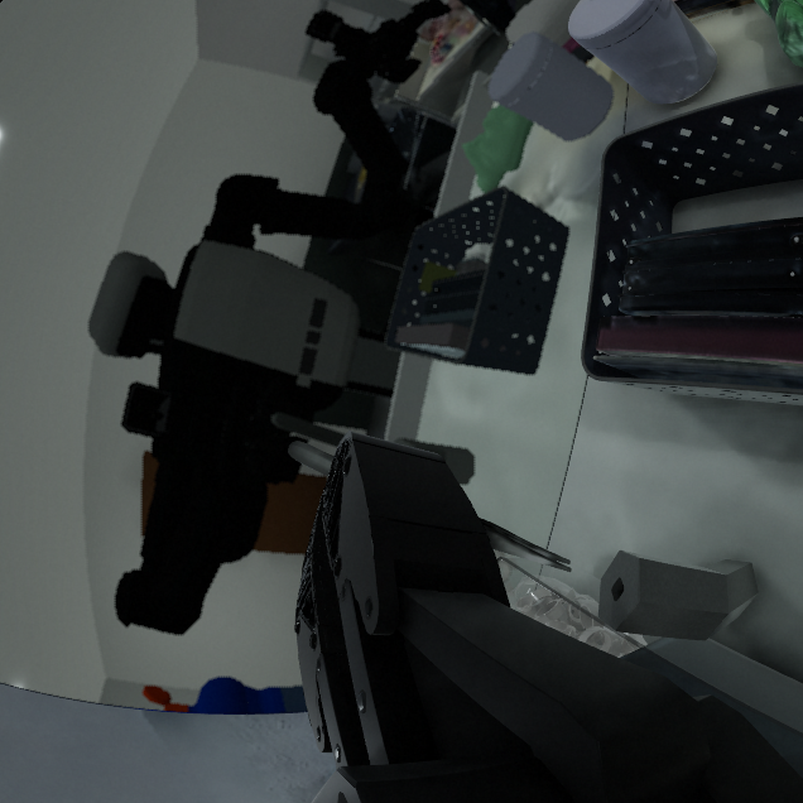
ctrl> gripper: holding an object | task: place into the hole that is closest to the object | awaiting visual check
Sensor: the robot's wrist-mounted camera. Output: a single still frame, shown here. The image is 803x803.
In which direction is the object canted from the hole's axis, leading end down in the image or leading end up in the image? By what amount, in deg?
6.9° down
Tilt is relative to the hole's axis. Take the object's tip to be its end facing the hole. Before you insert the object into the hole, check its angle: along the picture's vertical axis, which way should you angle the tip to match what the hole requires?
Up
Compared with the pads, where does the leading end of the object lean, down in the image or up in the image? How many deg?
0.8° down
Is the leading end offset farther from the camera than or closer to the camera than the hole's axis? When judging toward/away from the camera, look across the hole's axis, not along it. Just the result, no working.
farther
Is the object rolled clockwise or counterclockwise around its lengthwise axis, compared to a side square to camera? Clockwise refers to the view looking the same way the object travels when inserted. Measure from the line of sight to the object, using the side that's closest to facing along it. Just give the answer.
clockwise
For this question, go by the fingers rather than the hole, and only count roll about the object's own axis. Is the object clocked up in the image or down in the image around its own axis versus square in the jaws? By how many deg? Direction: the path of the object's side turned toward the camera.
Hard to tell from this view: somewhere between 2.0° down and 38.0° down. I'd look again from closer, or from another side.
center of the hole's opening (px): [617, 589]
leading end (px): [570, 566]
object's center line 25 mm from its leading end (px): [514, 545]
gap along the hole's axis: 19 mm
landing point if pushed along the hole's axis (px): [610, 574]
